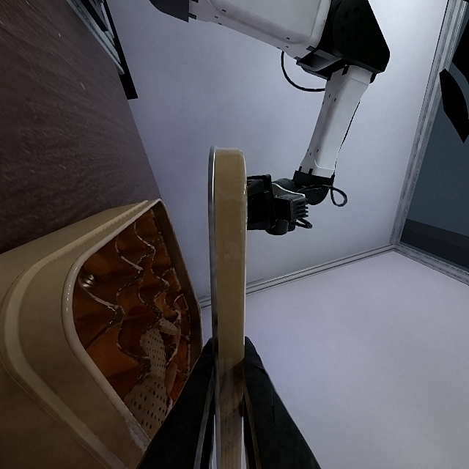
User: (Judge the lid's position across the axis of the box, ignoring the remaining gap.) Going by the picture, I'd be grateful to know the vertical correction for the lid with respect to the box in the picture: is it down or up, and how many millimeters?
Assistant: Down, 16 mm
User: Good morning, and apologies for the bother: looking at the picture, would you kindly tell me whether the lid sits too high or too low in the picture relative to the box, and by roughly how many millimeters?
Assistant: Too high, by 16 mm
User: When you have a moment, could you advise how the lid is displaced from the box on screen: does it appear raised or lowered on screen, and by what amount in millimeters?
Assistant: Raised, 16 mm
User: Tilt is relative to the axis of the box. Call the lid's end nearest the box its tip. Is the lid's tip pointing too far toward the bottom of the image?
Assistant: No
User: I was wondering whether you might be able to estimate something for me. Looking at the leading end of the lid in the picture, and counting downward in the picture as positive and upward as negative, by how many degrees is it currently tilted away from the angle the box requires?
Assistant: -15°
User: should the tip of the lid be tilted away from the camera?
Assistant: no
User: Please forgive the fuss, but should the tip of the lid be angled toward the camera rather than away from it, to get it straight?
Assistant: Yes
